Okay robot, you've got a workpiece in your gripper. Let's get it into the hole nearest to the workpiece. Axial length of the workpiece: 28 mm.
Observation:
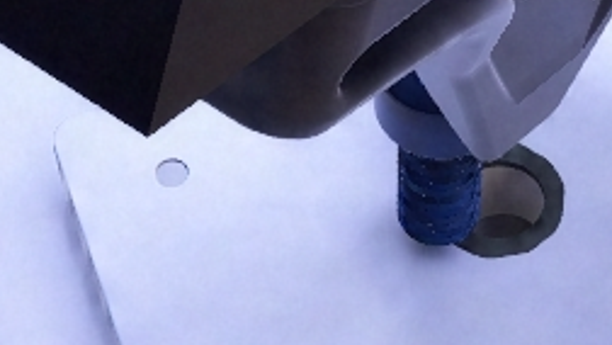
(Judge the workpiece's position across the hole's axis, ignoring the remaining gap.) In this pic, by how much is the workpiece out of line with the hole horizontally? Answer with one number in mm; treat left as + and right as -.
+6.0 mm
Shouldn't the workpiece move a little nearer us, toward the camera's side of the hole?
No
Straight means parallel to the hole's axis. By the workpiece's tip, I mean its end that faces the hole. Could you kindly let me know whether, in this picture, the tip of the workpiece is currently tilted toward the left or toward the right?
The tip is tilted toward the left.
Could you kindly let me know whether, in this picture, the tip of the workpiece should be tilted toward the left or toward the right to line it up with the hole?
The tip should be tilted toward the right.
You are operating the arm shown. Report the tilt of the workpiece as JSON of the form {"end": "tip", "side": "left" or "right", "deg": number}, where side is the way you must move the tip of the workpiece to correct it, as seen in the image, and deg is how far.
{"end": "tip", "side": "right", "deg": 3}
